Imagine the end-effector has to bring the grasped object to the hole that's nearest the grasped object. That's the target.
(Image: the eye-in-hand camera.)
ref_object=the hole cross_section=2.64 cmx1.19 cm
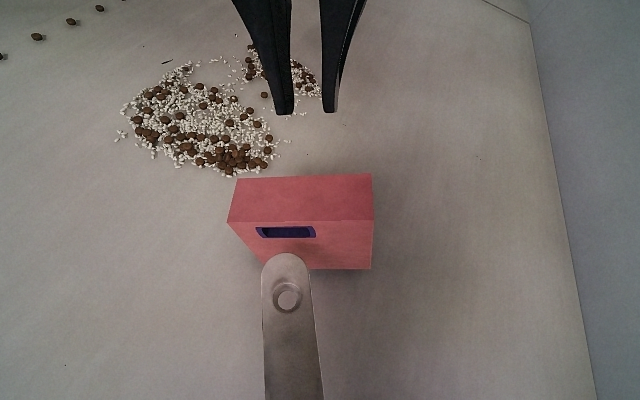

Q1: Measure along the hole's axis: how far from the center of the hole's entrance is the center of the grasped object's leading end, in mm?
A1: 12.9 mm
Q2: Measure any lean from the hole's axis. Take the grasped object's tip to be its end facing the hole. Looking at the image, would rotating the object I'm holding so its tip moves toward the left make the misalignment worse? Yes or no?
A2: Yes
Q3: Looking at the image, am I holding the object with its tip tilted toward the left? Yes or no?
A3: Yes
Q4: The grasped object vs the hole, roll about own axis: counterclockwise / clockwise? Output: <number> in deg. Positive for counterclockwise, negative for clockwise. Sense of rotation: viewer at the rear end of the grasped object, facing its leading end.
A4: -11
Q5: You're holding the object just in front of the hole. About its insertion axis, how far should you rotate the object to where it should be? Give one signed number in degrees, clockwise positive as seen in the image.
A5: -11°
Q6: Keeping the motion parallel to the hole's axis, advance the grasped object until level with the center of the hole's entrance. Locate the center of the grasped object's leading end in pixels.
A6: (286, 232)
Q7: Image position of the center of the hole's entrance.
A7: (286, 232)
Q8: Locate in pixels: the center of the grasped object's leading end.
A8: (283, 254)
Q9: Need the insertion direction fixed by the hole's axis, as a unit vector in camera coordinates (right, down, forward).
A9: [0.05, -0.85, 0.53]
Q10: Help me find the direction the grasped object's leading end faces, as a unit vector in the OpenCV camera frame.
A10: [-0.14, -0.84, 0.52]
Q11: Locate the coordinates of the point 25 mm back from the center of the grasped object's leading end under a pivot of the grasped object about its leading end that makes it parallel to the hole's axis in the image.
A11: (277, 303)
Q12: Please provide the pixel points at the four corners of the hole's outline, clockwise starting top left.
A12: (260, 228), (307, 227), (311, 236), (266, 237)
